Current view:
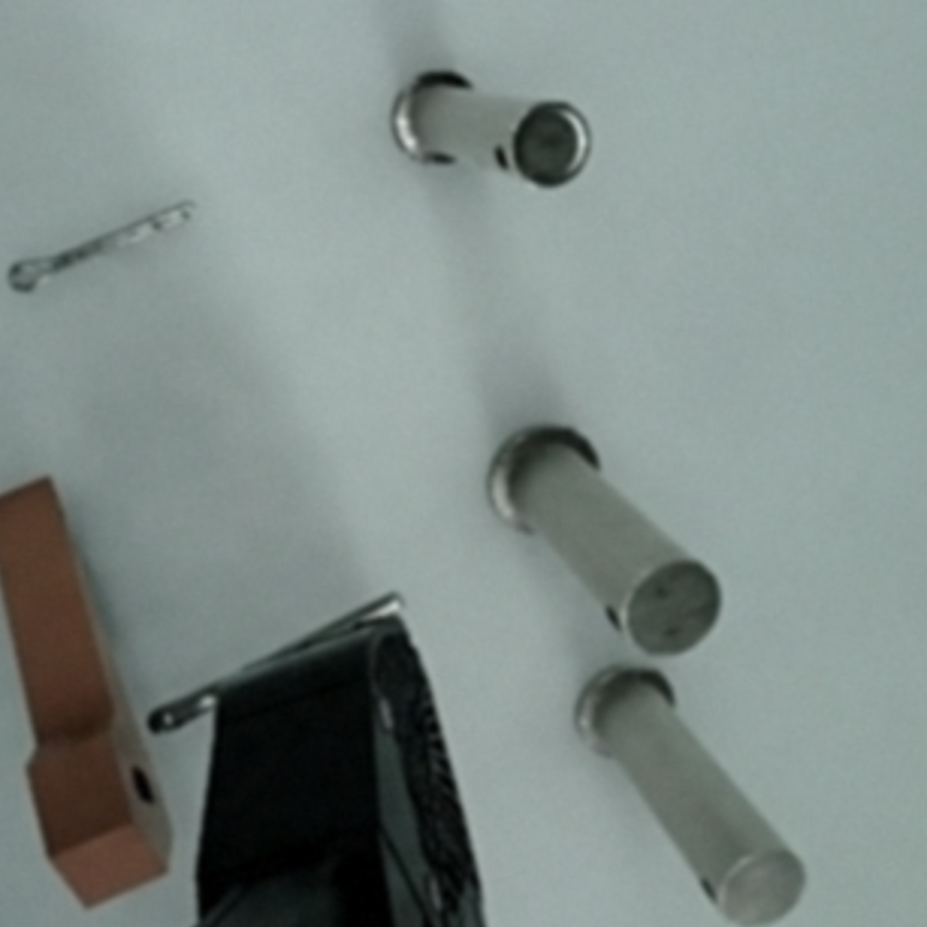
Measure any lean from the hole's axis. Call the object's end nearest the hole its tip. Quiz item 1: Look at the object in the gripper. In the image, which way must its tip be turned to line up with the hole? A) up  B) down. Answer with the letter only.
A

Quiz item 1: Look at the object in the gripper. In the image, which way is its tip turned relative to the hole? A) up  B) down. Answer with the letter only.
B

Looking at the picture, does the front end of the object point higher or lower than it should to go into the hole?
lower

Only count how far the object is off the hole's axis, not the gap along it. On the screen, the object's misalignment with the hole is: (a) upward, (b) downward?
(a) upward

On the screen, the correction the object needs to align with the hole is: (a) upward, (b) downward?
(b) downward

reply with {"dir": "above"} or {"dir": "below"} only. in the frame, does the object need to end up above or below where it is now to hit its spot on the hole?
{"dir": "below"}
